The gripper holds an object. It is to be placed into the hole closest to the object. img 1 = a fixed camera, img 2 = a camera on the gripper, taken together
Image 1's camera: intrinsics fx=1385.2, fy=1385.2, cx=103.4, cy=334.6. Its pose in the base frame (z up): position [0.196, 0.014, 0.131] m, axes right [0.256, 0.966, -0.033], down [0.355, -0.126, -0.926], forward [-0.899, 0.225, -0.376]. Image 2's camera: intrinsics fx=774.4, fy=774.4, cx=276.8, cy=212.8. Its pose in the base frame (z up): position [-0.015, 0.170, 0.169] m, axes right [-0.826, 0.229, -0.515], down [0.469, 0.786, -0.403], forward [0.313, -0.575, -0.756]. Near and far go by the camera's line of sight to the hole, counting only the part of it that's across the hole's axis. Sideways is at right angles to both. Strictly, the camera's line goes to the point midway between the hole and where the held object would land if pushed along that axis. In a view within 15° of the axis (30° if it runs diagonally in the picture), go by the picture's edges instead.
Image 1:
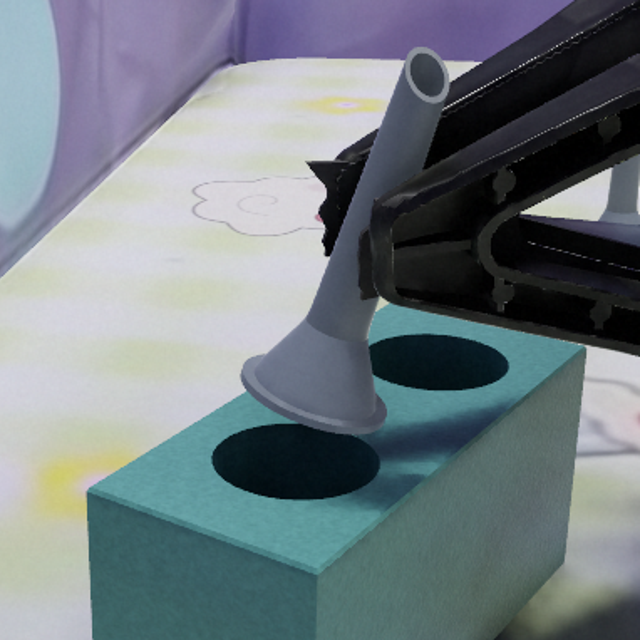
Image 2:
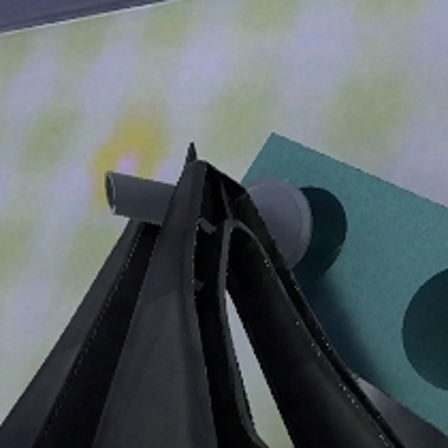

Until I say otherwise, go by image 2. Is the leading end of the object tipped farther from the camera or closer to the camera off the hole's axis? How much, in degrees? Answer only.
Farther, 11°
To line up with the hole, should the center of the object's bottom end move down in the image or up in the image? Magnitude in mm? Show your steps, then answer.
Leading end at (267, 226), hole at (297, 236)
Gap along the axis ≈ 10.2 mm
Pushed straight in, it lands at (293, 245)
Its miss has a component of 10.4 px down in the image
Scale that way ≈ 4.74 px/mm
Offset = 10.4 / 4.74 = 2.2 mm
So: Up, 2.2 mm
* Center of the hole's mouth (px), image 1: (295, 459)
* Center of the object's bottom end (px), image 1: (312, 396)
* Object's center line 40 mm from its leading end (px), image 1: (412, 117)
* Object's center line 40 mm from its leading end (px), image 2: (134, 197)
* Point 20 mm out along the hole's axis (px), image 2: (245, 196)
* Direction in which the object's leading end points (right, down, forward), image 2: [0.51, 0.13, 0.85]
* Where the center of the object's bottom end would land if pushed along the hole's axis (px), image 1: (310, 462)
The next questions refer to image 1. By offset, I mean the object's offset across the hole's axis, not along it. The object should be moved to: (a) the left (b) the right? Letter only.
a
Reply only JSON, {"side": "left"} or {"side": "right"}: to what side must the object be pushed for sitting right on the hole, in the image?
{"side": "left"}
